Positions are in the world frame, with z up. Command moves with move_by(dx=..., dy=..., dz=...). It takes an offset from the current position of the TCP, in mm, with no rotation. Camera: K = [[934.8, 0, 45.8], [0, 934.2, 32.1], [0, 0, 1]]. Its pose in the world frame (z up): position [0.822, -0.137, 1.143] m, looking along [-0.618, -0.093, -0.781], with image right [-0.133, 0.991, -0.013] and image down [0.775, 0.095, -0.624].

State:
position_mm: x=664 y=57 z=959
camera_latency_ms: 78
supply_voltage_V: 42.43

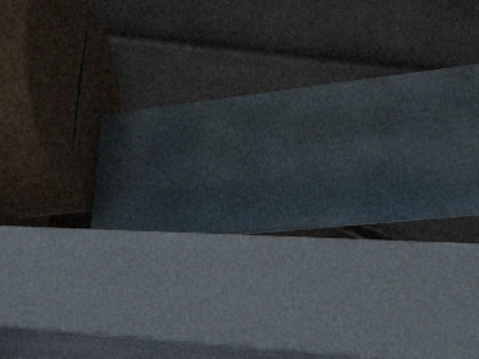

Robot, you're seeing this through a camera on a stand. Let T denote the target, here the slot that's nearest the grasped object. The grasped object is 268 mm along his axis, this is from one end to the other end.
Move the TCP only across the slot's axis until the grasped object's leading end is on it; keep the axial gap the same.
move_by(dx=-23, dy=-8, dz=18)
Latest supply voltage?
42.43 V
